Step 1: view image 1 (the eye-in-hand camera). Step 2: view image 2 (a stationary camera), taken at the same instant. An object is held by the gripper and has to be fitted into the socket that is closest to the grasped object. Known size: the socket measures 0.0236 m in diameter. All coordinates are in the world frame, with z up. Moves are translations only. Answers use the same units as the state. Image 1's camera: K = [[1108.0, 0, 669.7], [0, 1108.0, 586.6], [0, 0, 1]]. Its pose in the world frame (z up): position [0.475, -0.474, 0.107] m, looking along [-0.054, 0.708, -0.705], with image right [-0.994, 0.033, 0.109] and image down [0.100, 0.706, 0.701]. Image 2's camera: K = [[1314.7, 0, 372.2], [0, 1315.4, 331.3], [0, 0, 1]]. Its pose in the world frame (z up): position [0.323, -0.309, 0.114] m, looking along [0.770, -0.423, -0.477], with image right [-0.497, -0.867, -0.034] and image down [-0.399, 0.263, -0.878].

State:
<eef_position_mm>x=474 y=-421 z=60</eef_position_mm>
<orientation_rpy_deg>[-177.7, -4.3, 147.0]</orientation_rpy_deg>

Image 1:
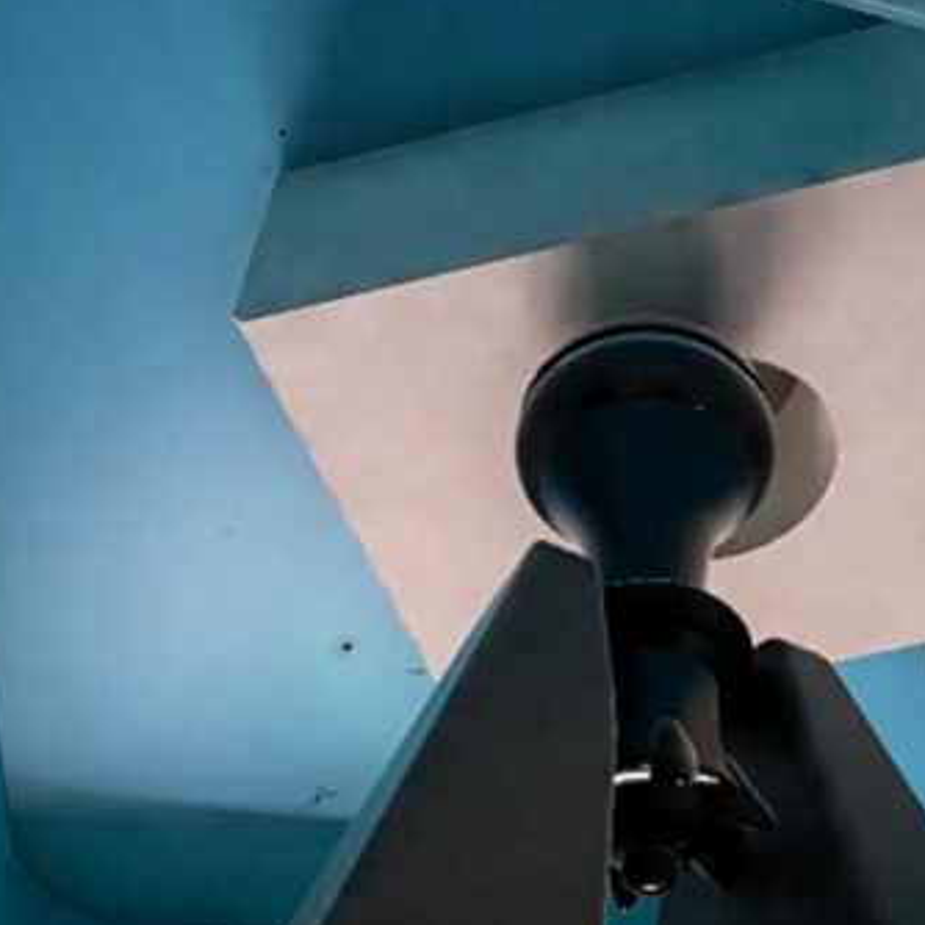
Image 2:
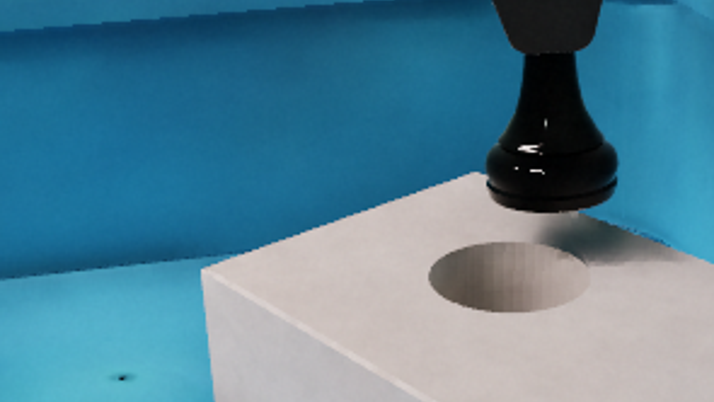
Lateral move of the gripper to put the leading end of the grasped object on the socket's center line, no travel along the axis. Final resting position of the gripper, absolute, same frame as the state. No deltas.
x=468 y=-409 z=60
